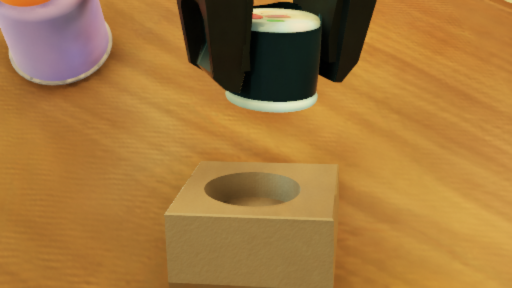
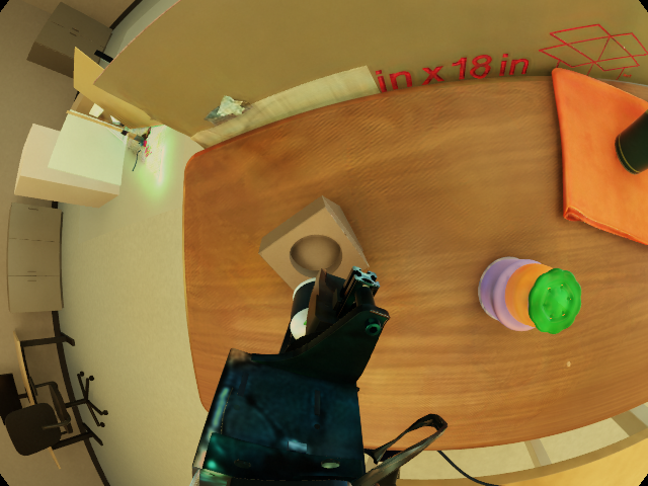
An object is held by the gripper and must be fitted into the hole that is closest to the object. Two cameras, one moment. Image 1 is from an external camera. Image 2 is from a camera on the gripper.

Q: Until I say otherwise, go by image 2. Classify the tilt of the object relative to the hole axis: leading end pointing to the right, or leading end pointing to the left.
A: Right

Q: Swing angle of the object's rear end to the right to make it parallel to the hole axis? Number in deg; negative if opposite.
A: +3

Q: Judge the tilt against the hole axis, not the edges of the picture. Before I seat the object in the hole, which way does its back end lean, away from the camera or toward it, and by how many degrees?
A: Toward the camera, by 2 degrees.

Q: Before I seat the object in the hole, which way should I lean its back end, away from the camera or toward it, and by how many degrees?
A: Away from the camera, by 2 degrees.

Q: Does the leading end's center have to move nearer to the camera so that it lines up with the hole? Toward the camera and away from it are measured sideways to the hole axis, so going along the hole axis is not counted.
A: Yes

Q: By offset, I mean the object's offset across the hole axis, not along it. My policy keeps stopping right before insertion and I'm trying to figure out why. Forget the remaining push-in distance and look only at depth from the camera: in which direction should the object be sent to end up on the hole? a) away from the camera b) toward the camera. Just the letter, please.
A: b
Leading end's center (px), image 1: (271, 99)
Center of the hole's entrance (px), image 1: (252, 188)
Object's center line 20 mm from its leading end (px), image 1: (272, 43)
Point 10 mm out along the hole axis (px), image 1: (252, 161)
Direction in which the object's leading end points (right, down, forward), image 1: [-0.01, 0.94, 0.34]
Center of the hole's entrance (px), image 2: (316, 257)
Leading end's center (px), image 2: (321, 297)
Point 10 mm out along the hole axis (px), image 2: (317, 264)
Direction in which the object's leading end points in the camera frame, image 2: [-0.04, -0.43, 0.90]
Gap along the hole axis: 29.8 mm
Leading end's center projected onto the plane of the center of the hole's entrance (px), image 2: (317, 271)
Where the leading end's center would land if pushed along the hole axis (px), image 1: (272, 179)

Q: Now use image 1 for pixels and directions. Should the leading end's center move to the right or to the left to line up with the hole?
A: Left
